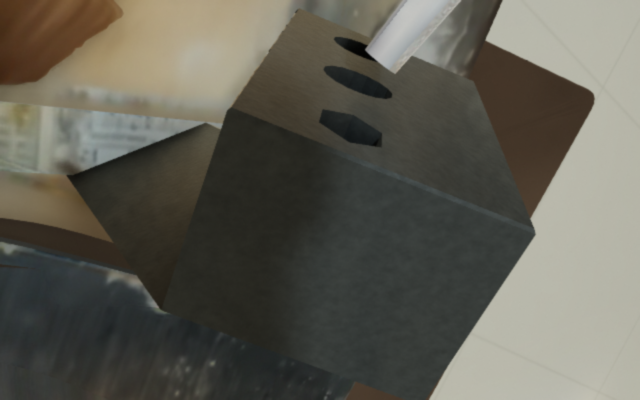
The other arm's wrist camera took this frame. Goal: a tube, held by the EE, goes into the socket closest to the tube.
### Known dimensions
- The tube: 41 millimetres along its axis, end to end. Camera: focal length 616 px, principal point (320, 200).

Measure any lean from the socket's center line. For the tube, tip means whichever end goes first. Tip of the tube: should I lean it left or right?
Right.
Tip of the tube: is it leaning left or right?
Left.
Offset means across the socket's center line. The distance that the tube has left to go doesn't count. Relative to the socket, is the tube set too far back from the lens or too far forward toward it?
Too far forward toward the lens, 1.1 mm.
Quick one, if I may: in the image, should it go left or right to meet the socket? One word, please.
left
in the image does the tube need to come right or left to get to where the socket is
left
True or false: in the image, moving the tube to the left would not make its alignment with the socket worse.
True
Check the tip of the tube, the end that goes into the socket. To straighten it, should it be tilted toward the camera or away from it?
Away from it
